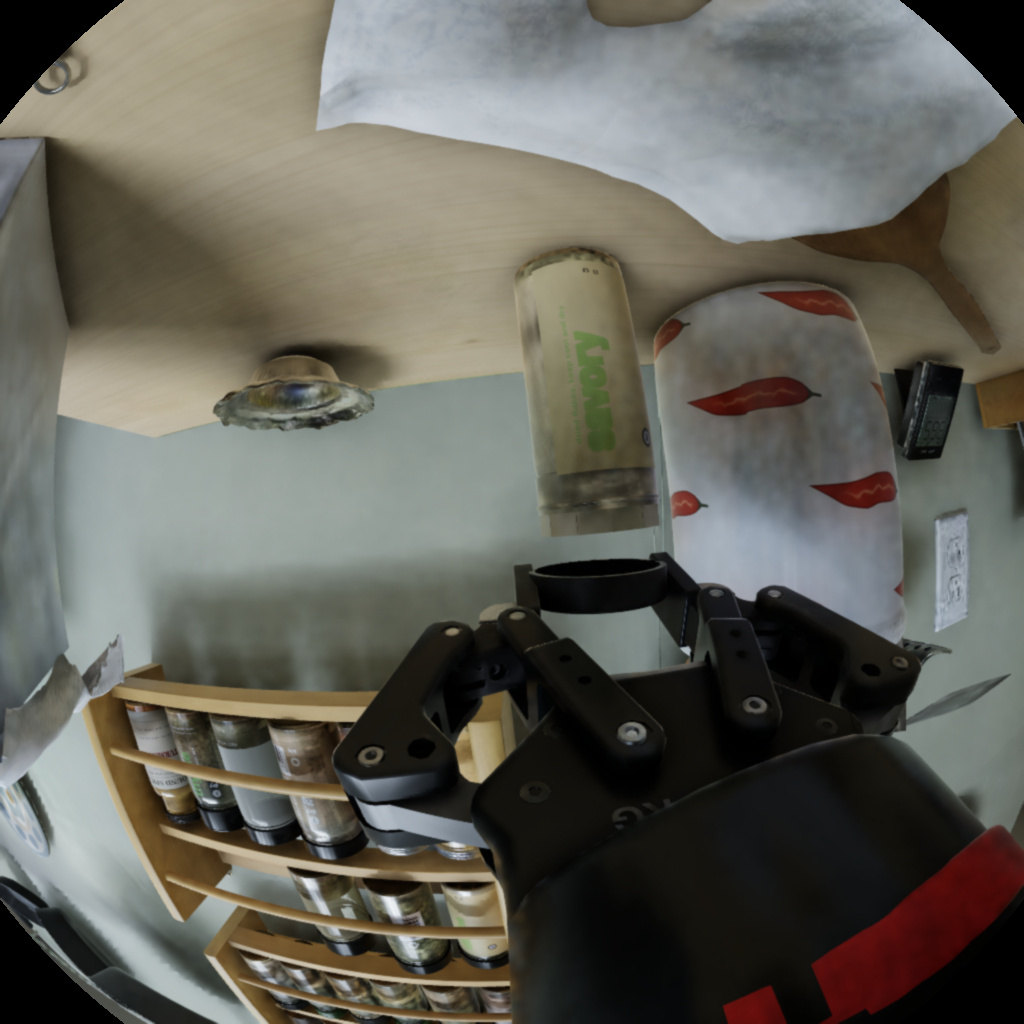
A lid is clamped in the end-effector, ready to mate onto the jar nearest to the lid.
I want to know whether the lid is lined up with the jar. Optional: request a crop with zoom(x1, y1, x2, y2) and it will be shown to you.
zoom(450, 440, 700, 690)
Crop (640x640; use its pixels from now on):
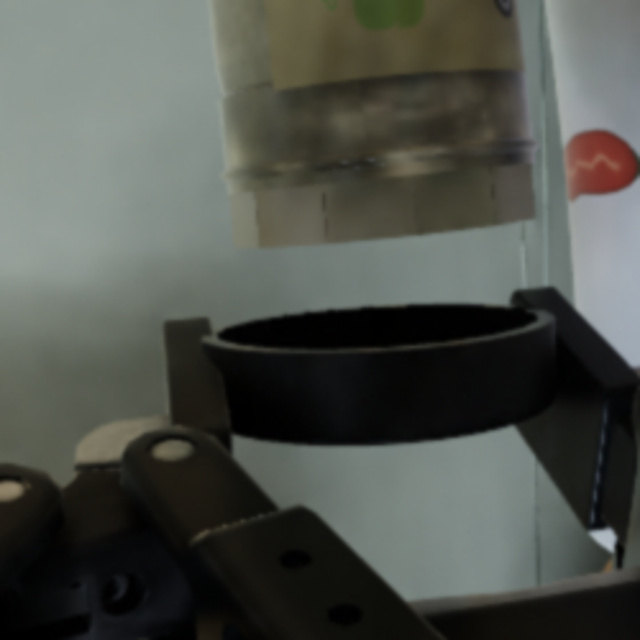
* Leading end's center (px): [377, 324]
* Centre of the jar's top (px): [387, 231]
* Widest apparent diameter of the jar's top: 301 px
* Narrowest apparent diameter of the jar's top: 13 px
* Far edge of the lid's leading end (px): [376, 305]
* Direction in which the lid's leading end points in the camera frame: [-0.06, -1.00, 0.01]
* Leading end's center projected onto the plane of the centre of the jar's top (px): [369, 234]
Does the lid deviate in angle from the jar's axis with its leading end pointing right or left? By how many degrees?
Right, 2°
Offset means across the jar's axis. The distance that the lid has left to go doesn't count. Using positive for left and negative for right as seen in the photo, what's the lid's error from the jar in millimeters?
+3 mm
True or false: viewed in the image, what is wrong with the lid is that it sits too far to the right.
False
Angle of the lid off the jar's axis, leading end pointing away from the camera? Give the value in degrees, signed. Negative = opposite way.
0
